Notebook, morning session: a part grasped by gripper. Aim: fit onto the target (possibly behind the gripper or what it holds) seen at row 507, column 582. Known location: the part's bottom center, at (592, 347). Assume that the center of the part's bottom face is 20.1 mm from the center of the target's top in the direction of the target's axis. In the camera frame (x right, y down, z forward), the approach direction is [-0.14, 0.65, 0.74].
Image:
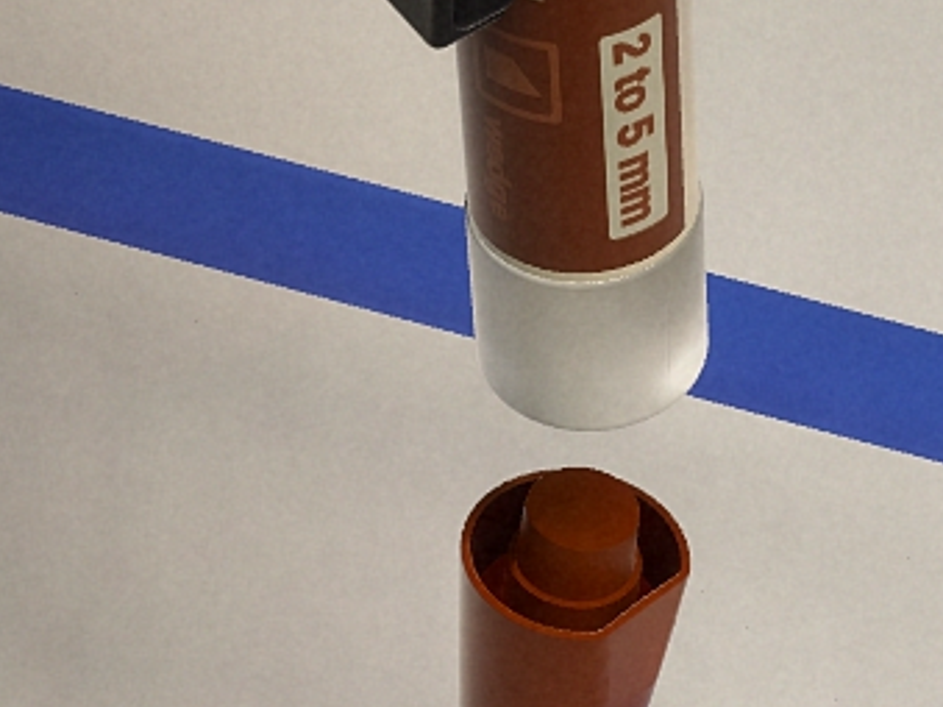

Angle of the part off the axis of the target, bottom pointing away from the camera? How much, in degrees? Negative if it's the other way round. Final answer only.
4
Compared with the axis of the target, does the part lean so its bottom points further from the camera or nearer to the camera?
Further
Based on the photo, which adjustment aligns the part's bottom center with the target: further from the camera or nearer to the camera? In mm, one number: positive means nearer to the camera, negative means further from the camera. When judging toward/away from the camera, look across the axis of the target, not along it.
-2.3
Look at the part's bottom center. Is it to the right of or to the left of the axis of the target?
Left
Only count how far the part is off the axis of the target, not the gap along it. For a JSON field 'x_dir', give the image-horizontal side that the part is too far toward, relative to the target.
left
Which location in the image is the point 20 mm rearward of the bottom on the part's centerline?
(581, 164)
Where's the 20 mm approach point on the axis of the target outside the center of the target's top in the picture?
(611, 330)
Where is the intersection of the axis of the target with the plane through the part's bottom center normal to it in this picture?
(611, 329)
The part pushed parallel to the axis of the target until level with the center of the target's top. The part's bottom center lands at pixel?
(564, 525)
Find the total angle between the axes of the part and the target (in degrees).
9 degrees
